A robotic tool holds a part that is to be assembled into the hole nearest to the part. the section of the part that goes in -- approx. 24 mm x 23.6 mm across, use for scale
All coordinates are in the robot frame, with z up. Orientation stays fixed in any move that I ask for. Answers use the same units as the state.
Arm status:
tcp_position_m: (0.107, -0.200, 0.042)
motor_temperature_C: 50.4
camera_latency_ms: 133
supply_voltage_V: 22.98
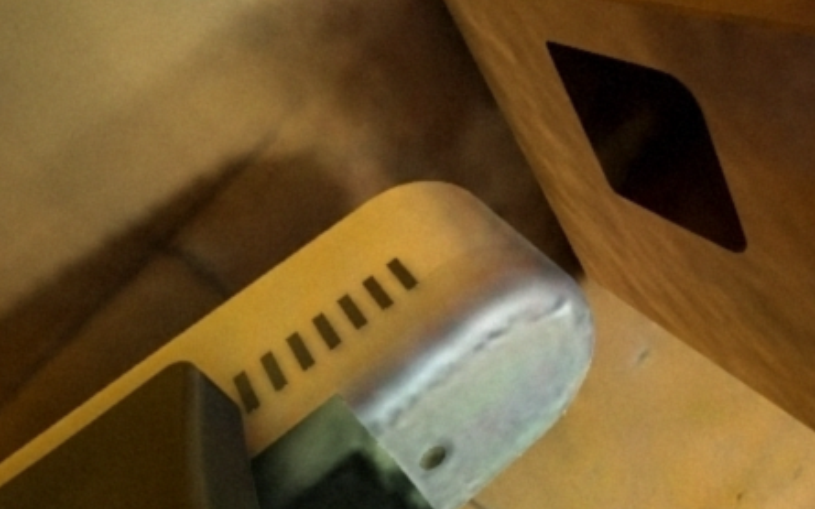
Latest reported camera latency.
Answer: 133 ms
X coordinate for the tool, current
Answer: 0.107
